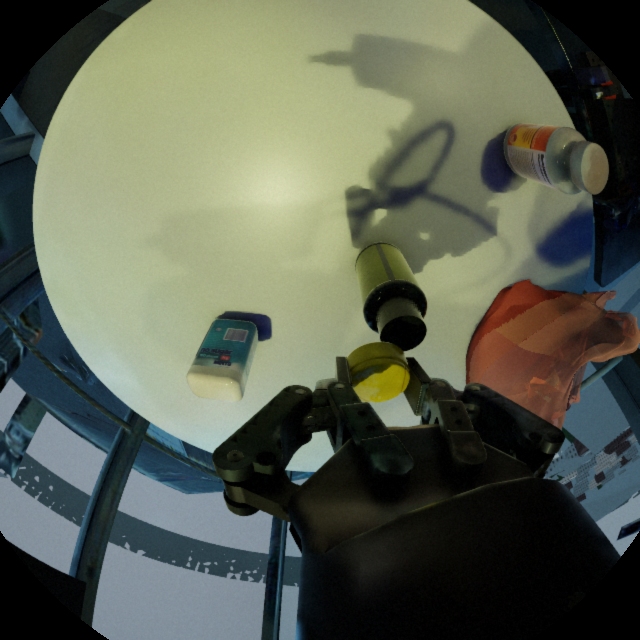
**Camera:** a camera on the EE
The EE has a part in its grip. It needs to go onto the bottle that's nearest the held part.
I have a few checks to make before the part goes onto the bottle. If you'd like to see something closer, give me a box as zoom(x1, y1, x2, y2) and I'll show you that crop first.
zoom(320, 270, 480, 430)
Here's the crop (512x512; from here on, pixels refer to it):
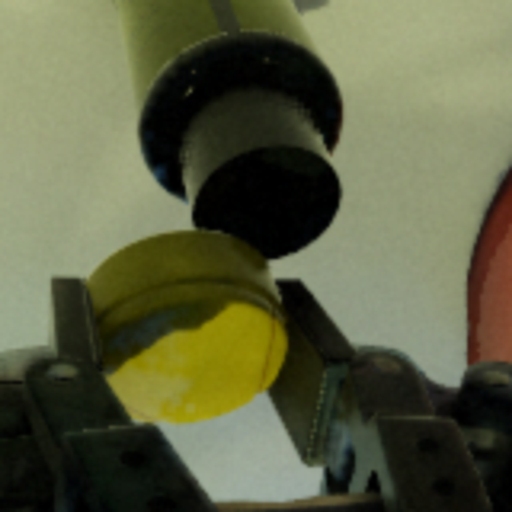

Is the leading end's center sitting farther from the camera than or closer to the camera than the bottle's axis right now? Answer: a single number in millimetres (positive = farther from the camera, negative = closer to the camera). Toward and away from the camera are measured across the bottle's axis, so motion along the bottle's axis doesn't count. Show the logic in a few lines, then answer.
Leading end at (176,301), bottle at (267,206)
Gap along the axis ≈ 17.2 mm
Pushed straight on, it lands at (166,242)
Its miss has a component of 10.3 px farther from the camera
Scale that way ≈ 3.4 px/mm
Offset = 10.3 / 3.4 = 3.0 mm
Final answer: 3.0

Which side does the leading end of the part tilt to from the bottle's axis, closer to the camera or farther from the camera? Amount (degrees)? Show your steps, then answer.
If it were straight, the part would be seen about 48° from end-on
It's seen about 49° from end-on
Its rear end leans 49 - 48 = 1° farther from the camera, so its leading end points closer to the camera
Final answer: 1° closer
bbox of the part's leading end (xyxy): [77, 229, 272, 362]
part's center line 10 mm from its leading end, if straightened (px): (182,340)
